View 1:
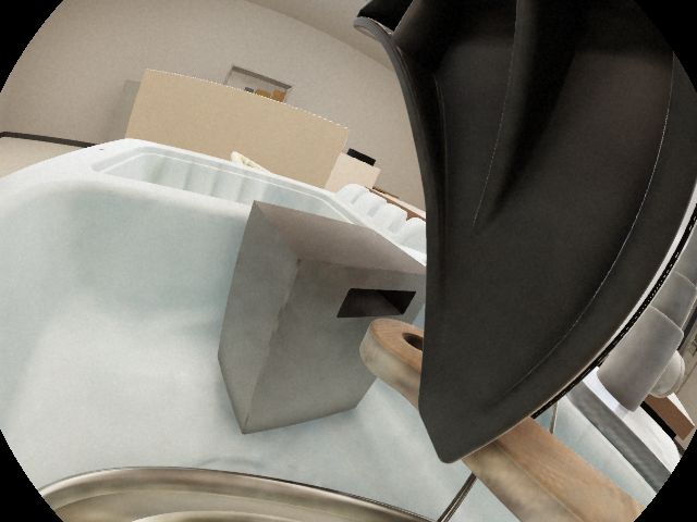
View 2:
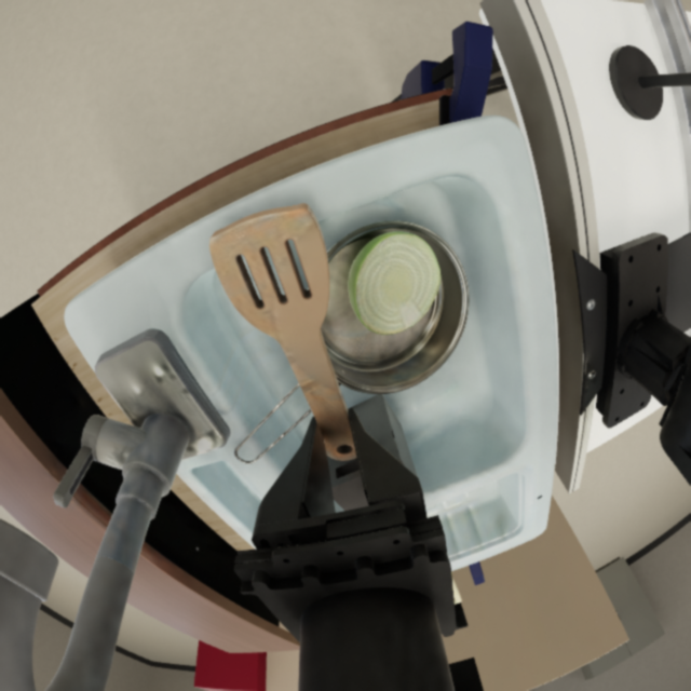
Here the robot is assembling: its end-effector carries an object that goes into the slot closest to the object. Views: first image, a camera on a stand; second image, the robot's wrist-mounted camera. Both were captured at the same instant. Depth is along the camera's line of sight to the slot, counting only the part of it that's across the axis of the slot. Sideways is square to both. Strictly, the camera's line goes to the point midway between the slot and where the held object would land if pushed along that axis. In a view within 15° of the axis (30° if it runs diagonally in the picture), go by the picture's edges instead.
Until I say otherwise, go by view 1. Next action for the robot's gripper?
Tilt the object's tail end 17.4 degrees away from the camera, pivoting on its leading end. Turn it 4.5 degrees counterclockwise, as seen from its tail end. Shift the object 3.9 mm right and 3.0 mm towards the camera. Then slide it straight in.
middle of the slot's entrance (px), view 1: (380, 303)
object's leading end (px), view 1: (387, 329)
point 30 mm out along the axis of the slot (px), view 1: (457, 378)
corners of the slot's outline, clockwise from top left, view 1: (349, 288), (416, 291), (403, 314), (335, 318)
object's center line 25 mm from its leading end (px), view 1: (443, 384)
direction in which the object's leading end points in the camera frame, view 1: [-0.38, -0.29, 0.88]
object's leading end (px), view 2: (349, 455)
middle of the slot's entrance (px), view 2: (354, 465)
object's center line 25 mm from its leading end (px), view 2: (339, 433)
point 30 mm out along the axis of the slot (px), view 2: (331, 437)
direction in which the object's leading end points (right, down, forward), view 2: [0.22, 0.75, 0.62]
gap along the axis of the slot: 5.8 mm
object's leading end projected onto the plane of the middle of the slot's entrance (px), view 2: (353, 460)
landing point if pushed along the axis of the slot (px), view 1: (375, 317)
